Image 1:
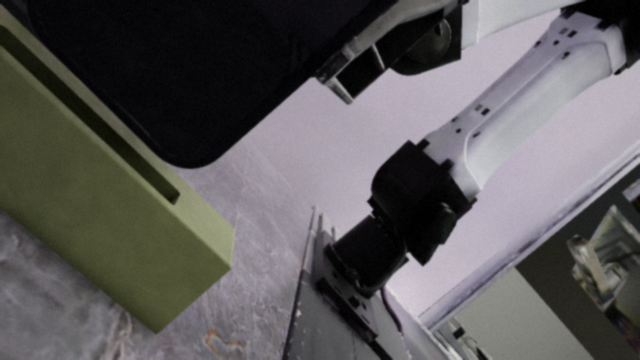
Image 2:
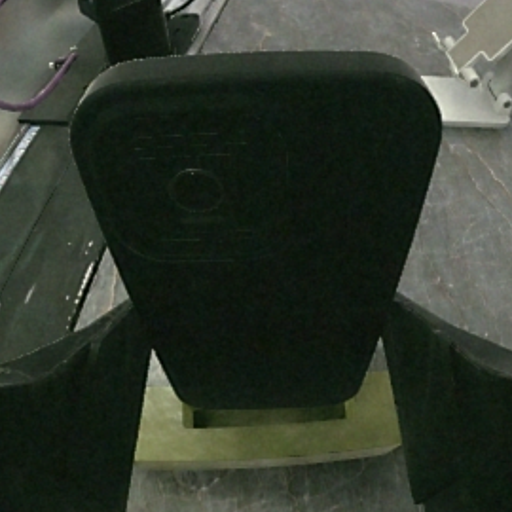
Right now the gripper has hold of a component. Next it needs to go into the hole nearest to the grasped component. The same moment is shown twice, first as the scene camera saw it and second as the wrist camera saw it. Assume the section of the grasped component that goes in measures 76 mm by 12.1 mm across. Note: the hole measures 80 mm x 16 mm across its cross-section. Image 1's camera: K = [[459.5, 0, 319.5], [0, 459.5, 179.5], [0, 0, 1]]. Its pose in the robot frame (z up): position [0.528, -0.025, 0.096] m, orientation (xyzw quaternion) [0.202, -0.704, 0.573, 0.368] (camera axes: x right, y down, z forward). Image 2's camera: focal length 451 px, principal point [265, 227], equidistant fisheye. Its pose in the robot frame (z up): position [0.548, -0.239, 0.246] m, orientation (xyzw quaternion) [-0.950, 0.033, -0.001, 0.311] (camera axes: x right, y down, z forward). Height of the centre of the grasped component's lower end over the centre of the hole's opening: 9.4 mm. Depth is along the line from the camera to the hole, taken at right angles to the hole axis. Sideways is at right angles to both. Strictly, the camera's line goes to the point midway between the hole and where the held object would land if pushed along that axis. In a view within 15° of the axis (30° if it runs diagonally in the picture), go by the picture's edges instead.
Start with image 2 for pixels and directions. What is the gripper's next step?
Swing the component's back end 7° toward the bottom of the picture, pivoting on its lower end. Twist it 2° anticlockwise, as seen from its back end. Shift the component 3 mm toward the bottom of the picture. Then push it straight in.
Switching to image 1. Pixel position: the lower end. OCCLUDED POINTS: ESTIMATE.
[108, 99]
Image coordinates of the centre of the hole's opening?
[90, 117]
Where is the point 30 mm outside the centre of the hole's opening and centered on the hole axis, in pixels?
[154, 57]
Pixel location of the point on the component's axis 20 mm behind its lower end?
[149, 59]
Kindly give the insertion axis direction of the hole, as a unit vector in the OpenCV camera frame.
[-0.75, 0.66, 0.07]
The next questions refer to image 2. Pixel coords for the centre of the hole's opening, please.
[268, 408]
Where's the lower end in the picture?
[268, 397]
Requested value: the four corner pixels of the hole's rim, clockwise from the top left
[182, 395], [352, 384], [357, 417], [182, 428]
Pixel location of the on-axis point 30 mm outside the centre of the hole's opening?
[268, 391]
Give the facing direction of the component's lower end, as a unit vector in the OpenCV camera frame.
[0.03, 0.69, 0.72]
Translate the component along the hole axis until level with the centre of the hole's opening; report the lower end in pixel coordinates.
[268, 402]
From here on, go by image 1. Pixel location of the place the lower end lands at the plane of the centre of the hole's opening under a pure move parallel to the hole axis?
[87, 118]
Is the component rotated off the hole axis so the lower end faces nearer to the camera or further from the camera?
further
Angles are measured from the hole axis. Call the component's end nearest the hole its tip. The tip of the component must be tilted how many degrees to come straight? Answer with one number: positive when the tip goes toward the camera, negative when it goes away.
+7°
